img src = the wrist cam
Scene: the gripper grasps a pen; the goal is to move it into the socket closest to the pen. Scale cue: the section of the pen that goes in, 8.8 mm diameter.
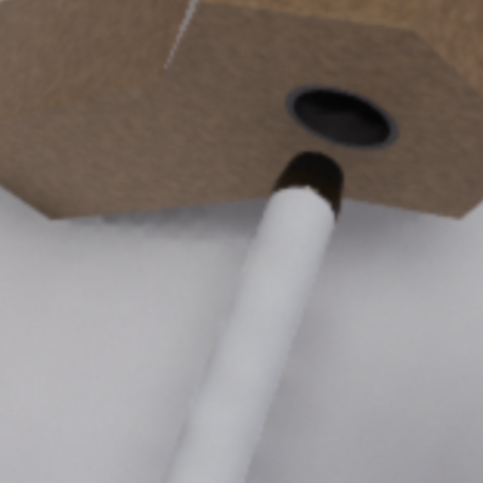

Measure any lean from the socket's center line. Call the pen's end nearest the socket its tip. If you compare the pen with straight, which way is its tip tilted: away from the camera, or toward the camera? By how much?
Away from the camera, 19 degrees
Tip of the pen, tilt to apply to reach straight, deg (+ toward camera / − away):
19°
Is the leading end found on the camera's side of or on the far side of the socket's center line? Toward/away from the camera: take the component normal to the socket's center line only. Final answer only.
far side
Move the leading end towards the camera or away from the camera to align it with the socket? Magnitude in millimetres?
3 mm towards
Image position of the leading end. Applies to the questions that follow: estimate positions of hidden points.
(319, 162)
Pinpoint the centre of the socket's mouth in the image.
(341, 118)
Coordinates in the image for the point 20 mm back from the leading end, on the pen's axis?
(276, 278)
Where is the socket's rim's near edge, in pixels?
(350, 95)
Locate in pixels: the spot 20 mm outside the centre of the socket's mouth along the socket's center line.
(290, 262)
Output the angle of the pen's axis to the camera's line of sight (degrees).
46
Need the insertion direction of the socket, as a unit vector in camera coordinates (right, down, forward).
[0.34, -0.93, 0.16]
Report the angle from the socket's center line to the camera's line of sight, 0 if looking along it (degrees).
63
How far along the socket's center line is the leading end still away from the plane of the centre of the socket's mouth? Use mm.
5 mm
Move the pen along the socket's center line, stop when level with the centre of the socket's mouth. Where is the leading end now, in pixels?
(332, 127)
